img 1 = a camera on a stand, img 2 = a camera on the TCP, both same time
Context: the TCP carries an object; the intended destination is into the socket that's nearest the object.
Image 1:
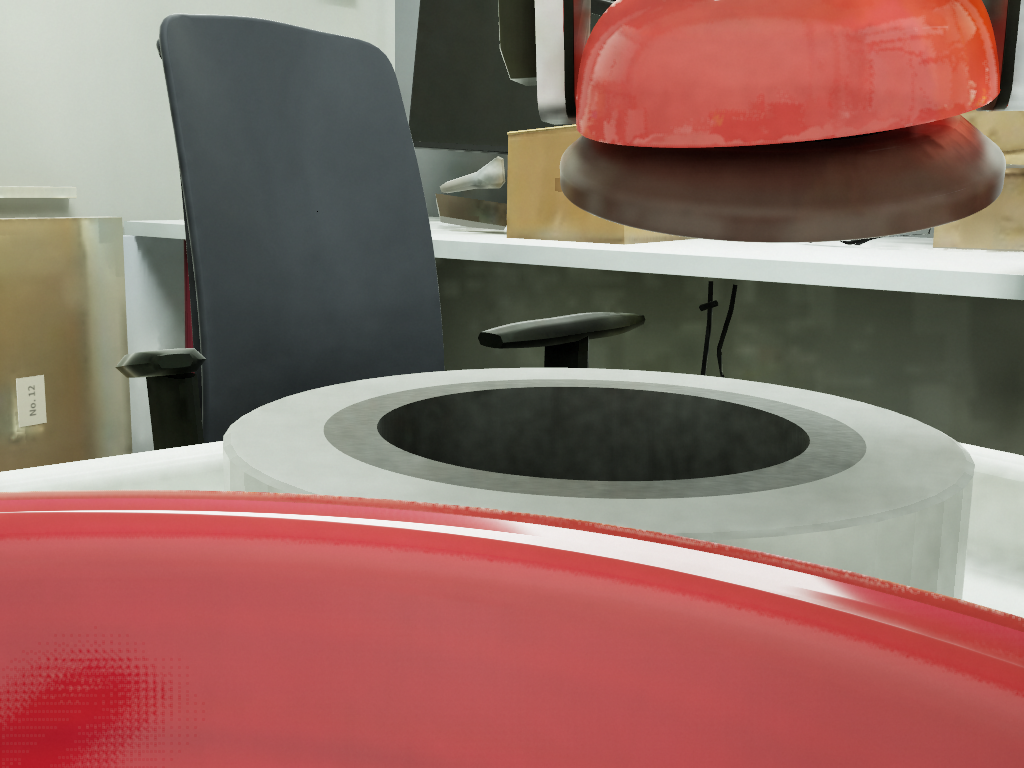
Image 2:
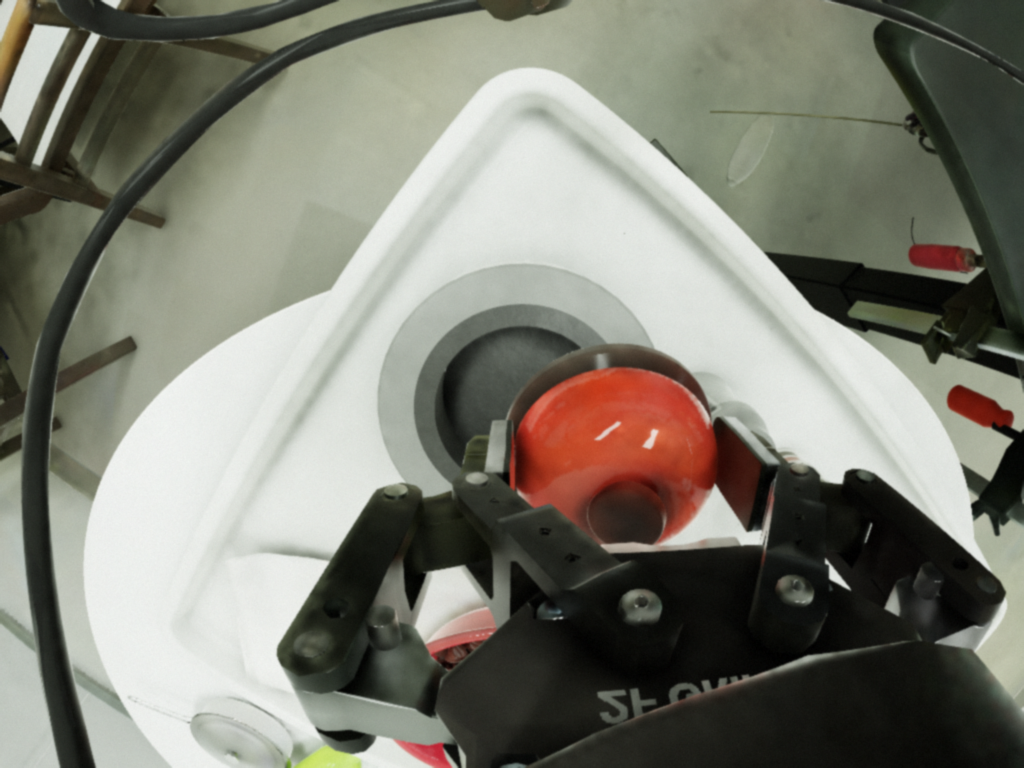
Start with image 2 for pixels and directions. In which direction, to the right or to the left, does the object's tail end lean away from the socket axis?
left
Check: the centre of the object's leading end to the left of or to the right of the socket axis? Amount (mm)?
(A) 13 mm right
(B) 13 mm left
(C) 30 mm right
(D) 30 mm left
C
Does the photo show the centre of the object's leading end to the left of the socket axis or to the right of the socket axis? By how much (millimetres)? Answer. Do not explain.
right, 30 mm
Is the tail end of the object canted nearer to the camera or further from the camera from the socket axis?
further
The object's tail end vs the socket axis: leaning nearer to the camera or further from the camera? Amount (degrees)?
further, 14°
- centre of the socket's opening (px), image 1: x=590, y=425
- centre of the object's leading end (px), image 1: x=772, y=177
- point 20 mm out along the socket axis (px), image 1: x=594, y=312
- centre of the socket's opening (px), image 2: x=522, y=413
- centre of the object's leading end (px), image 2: x=608, y=436
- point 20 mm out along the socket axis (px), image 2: x=523, y=430
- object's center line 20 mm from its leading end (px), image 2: x=617, y=474
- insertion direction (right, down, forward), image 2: [0.00, -0.28, 0.96]
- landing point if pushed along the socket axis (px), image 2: x=590, y=398
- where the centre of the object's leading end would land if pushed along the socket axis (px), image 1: x=758, y=427
